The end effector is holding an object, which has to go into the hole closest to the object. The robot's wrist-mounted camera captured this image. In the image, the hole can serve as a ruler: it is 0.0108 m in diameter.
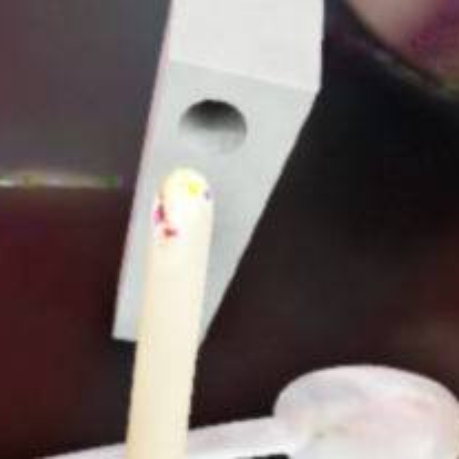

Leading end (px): (186, 176)
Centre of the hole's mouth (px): (212, 129)
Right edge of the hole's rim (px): (247, 132)
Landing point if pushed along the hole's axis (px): (188, 148)
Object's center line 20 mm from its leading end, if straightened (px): (175, 287)
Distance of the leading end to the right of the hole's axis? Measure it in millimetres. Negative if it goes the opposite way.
-3
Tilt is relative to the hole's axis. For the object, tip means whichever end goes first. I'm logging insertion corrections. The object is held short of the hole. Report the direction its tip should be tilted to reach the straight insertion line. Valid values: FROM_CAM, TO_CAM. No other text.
FROM_CAM
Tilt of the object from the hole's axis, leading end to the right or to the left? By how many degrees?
Right, 1 deg
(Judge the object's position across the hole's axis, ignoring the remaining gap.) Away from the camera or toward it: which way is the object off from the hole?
away
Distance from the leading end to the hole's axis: 5 mm
